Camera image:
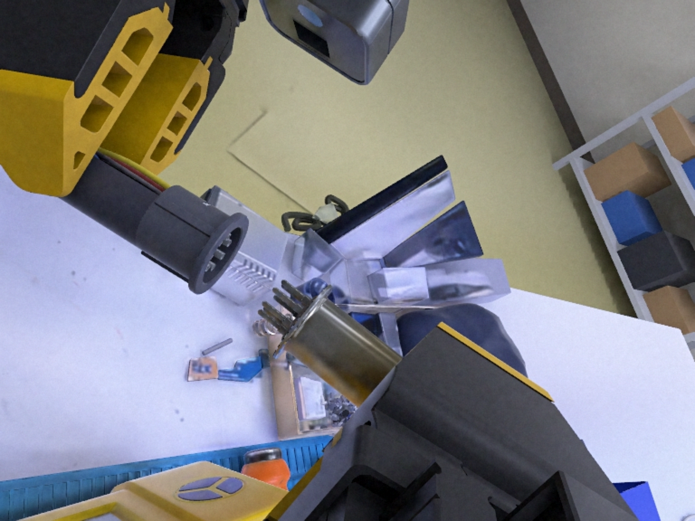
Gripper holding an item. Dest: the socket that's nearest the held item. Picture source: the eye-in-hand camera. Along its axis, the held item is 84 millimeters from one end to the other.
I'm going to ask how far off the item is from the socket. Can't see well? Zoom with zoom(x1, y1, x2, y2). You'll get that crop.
zoom(150, 120, 460, 430)
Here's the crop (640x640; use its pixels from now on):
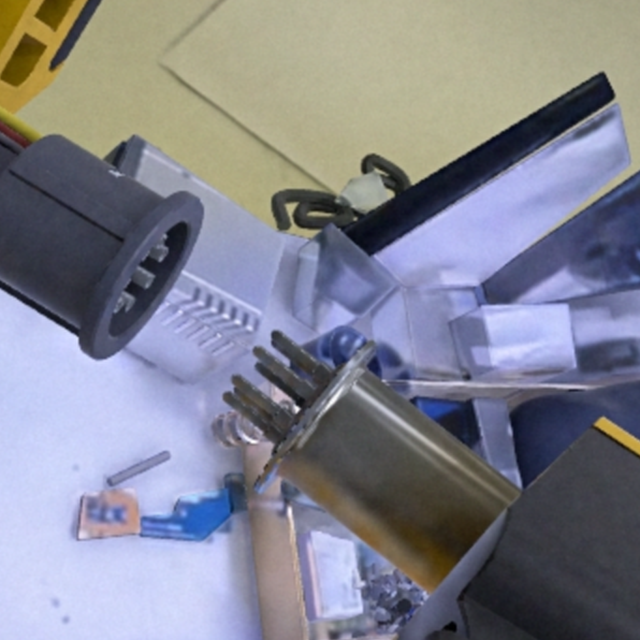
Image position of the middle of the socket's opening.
(150, 280)
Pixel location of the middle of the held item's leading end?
(249, 362)
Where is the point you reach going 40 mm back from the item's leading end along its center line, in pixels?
(455, 524)
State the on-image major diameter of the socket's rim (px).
136 px
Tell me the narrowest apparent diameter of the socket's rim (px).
34 px
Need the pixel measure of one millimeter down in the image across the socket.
6.4
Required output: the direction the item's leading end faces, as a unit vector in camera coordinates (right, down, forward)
[-0.79, -0.61, 0.07]
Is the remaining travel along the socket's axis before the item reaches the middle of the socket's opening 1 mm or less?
No
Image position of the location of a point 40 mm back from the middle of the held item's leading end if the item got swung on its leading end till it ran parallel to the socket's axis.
(471, 500)
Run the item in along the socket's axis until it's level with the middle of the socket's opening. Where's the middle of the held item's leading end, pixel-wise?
(138, 293)
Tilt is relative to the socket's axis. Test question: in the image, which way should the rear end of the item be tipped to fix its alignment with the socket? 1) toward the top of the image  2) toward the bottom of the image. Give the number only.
1
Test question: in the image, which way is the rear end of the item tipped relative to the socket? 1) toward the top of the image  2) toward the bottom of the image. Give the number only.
2
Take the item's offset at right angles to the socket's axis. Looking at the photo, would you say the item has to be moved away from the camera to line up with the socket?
Yes
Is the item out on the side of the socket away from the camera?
No
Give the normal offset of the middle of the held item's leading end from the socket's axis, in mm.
3.3 mm
